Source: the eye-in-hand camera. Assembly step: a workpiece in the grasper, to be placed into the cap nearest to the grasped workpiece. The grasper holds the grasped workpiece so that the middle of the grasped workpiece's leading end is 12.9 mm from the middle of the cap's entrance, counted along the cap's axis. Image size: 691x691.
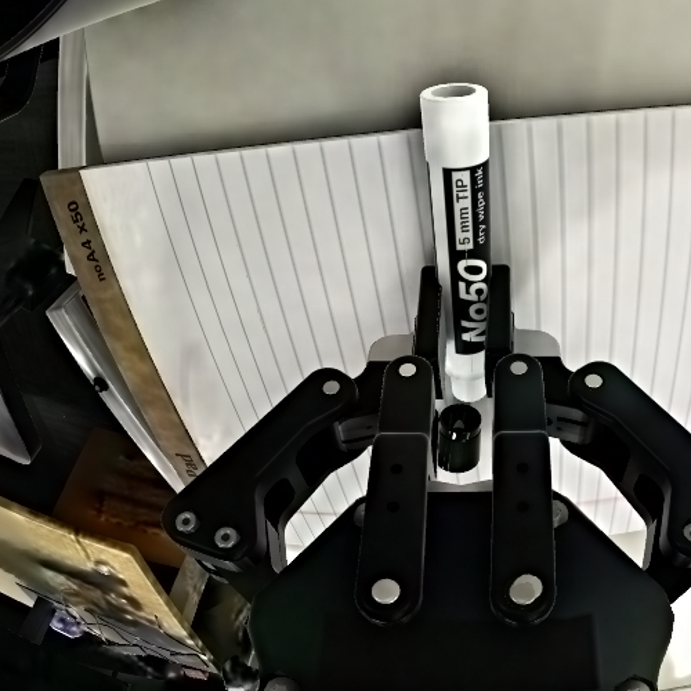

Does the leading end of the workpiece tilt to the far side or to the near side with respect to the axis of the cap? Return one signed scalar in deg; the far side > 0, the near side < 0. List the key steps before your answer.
If it were straight, the workpiece would be seen about 46° from end-on
It's seen about 44° from end-on
Its back end leans 46 - 44 = 2° to the near side, so its leading end points to the far side
So: 2

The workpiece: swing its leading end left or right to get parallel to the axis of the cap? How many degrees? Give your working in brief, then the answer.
Leading end at (469, 389)
50 mm back along its center line: (463, 273)
If it were straight, that would be at (480, 270)
The difference has a component of 16.4 px left
At about 3.32 px/mm, that's 16.4 / 3.32 = 4.9 mm
Its back end leans asin(4.9 / 50) = 6° that way, so its leading end points right
So: left, 6°

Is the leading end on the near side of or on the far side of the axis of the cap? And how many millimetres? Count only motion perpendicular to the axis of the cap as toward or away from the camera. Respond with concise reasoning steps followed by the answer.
Leading end at (469, 389), cap at (460, 417)
Gap along the axis ≈ 12.9 mm
Pushed straight in, it lands at (467, 414)
Its miss has a component of 3.7 px to the far side
Scale that way ≈ 1.94 px/mm
Offset = 3.7 / 1.94 = 1.9 mm
So: far side, 1.9 mm
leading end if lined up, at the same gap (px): (462, 392)
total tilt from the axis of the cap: 6°
